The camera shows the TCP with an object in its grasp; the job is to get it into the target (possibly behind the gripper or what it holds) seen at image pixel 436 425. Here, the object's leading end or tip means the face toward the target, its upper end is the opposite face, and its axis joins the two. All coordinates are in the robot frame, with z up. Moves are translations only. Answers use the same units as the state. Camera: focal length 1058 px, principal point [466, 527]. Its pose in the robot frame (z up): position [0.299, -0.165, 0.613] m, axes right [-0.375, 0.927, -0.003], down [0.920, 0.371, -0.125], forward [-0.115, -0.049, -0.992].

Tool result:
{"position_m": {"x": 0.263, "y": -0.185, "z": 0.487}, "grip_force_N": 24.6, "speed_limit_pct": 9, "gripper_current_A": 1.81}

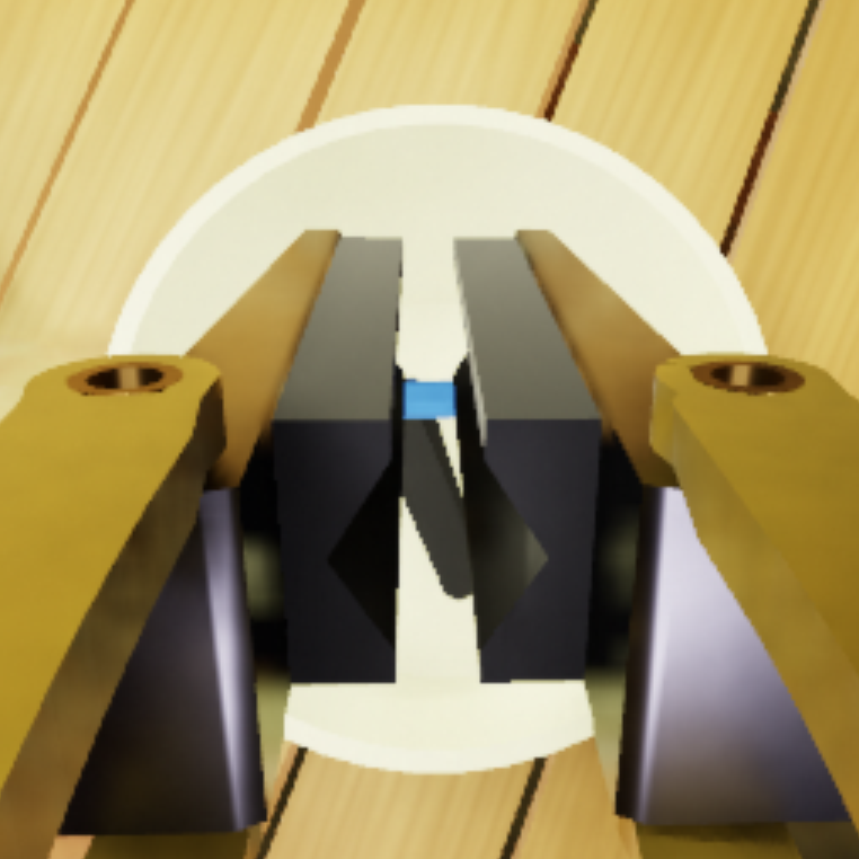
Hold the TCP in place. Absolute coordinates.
{"x": 0.263, "y": -0.185, "z": 0.487}
